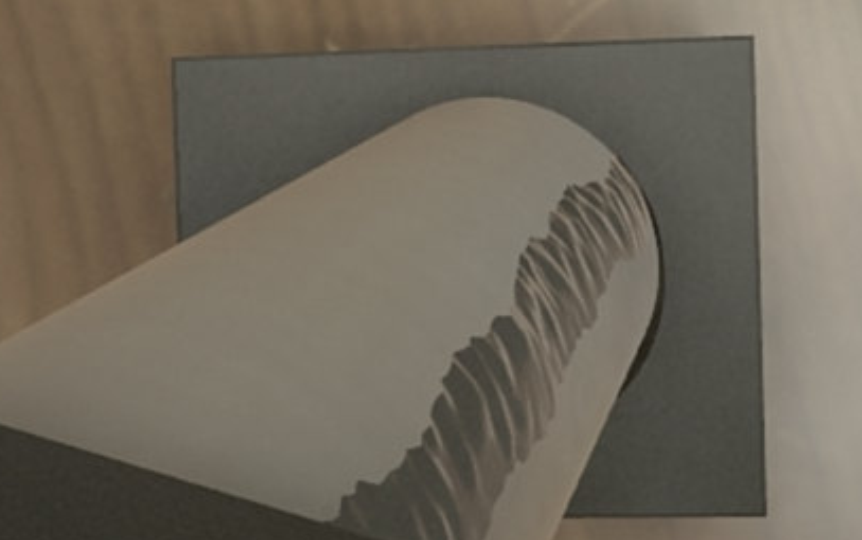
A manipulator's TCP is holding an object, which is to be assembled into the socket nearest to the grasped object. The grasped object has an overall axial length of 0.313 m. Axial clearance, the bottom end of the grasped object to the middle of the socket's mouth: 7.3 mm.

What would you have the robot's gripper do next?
Swing the object's rear end 9.3° right and 9.6° up in the image, pivoting on its leading end. Move the object 0.0031 m down in the image. Then slide it straight in.
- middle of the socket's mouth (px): (493, 281)
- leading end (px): (489, 263)
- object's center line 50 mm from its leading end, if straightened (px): (457, 301)
